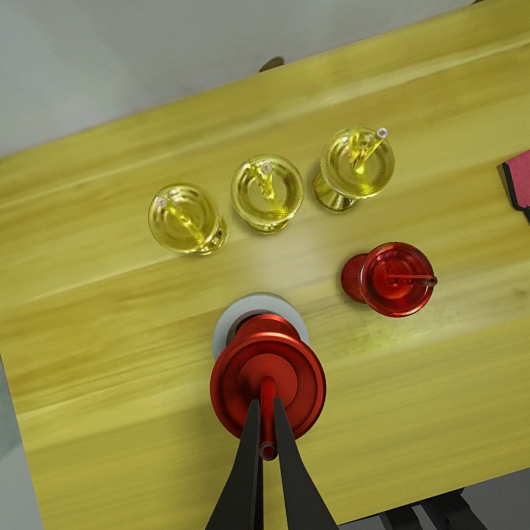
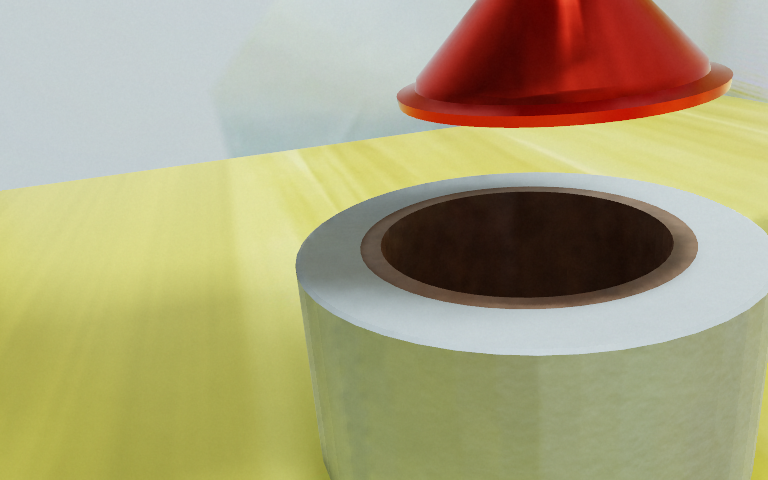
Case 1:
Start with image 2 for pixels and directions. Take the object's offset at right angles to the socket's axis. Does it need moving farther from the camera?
Yes.

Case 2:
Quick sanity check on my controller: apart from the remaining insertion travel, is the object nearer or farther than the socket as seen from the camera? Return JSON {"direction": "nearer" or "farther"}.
{"direction": "nearer"}

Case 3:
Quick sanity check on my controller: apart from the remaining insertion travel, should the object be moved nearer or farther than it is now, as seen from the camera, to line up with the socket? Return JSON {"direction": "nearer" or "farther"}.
{"direction": "farther"}

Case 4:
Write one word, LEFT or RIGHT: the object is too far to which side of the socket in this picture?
RIGHT
